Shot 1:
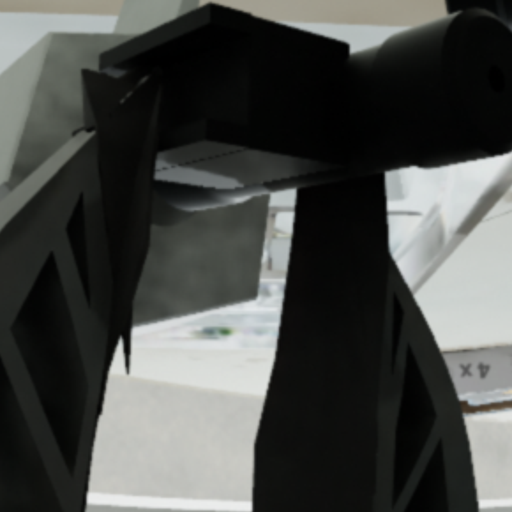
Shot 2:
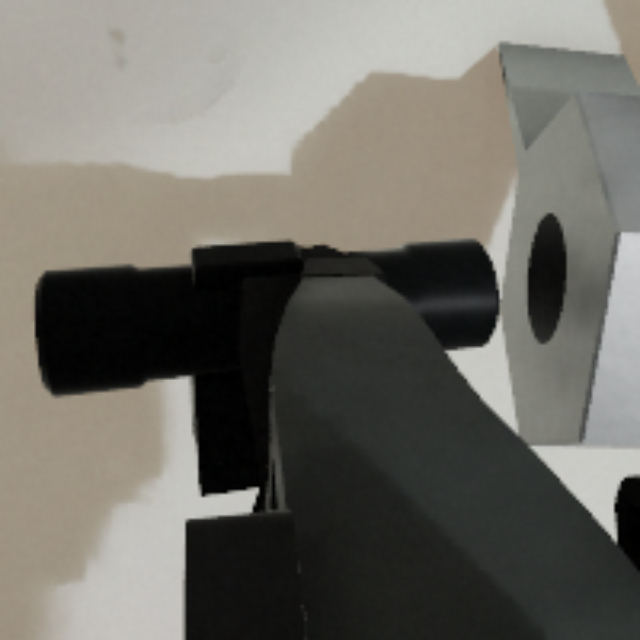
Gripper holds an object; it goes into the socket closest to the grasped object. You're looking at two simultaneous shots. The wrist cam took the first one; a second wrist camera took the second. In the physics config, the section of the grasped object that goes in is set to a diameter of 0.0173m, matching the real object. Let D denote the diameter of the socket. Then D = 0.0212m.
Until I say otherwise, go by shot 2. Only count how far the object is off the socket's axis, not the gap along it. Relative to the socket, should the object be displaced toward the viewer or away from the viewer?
Away from the viewer
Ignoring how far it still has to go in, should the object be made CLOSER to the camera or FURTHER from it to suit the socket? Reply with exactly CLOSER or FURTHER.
FURTHER
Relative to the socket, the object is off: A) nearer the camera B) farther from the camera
A
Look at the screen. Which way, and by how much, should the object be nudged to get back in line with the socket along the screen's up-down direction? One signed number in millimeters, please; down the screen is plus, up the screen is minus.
-3 mm
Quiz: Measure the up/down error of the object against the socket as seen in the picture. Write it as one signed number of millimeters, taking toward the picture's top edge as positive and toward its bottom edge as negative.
-3 mm
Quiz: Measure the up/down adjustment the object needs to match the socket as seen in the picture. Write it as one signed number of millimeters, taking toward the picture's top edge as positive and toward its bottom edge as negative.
+3 mm
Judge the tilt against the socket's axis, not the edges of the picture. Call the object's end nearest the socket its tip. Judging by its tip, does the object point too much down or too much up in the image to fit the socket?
up
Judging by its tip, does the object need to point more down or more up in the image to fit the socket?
down
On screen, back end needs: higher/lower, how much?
Higher, 8°
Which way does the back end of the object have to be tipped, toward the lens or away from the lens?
Away from the lens
